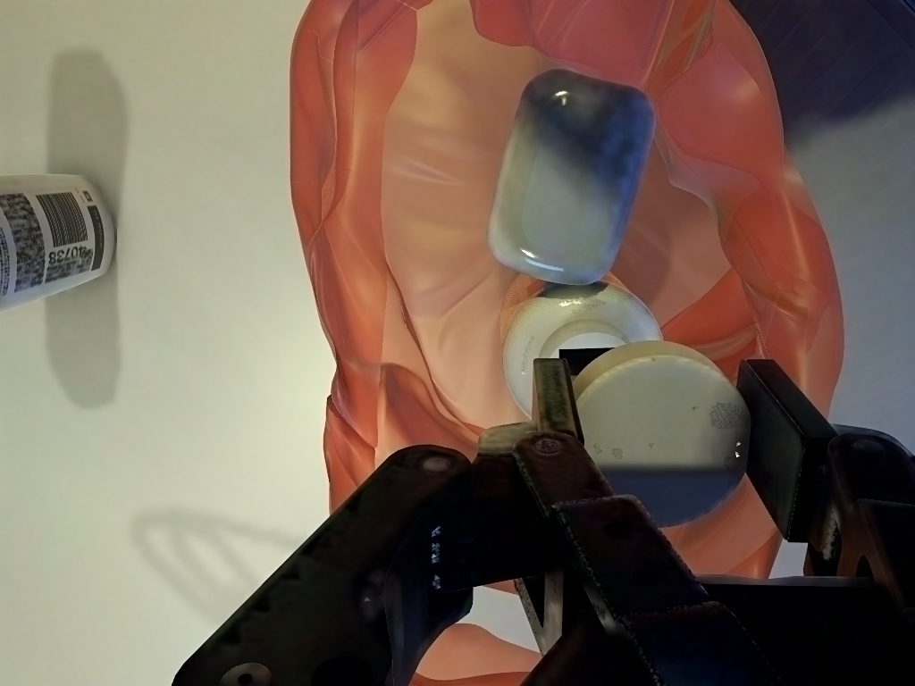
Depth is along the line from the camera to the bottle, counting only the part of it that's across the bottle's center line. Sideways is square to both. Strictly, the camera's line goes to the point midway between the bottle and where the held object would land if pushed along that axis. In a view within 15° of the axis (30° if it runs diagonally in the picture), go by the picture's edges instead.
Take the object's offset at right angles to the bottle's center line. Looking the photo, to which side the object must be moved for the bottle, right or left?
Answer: Left

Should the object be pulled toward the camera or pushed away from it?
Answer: pushed
